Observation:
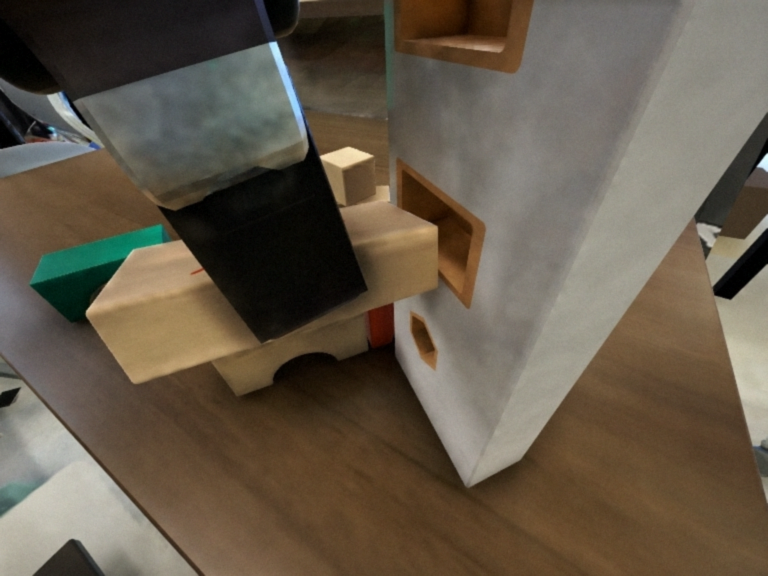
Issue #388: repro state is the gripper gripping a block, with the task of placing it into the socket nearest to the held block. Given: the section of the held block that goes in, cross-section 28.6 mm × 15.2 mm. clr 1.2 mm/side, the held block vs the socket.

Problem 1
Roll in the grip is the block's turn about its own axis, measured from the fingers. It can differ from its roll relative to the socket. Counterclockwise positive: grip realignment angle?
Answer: -3.2°
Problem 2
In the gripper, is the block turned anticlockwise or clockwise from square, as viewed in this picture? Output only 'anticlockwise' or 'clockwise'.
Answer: anticlockwise
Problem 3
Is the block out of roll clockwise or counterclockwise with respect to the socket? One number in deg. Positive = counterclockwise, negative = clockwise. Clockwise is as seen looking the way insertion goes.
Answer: 12.3
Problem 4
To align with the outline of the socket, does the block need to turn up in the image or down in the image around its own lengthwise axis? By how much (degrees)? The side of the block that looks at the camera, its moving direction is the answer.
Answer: down, 12.3 deg
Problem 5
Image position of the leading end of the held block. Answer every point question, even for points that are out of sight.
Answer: (408, 239)
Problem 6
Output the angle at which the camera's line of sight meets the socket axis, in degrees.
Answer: 64.0 deg
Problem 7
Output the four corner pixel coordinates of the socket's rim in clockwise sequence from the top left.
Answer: (401, 168), (473, 225), (461, 295), (402, 228)
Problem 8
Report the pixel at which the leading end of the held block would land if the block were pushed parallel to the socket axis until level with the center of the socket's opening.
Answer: (420, 236)
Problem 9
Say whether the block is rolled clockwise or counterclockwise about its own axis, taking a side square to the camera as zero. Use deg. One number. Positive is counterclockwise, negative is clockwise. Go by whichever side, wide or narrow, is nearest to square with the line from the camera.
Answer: -23.7
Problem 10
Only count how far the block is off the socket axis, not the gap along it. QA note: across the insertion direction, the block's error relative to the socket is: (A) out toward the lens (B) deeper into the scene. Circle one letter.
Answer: B
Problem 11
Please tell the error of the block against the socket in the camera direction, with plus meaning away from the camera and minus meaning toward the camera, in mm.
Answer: +6.3 mm
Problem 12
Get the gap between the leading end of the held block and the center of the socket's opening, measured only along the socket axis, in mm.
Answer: 3.5 mm
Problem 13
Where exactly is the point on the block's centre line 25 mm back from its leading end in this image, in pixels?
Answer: (312, 263)
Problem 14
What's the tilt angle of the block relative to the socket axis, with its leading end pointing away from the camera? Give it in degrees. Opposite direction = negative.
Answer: 3.7
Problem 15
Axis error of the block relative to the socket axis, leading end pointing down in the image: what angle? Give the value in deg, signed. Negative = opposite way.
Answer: 1.1
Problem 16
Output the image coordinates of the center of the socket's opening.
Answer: (429, 227)
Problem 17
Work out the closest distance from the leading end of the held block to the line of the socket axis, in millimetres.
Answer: 6.4 mm
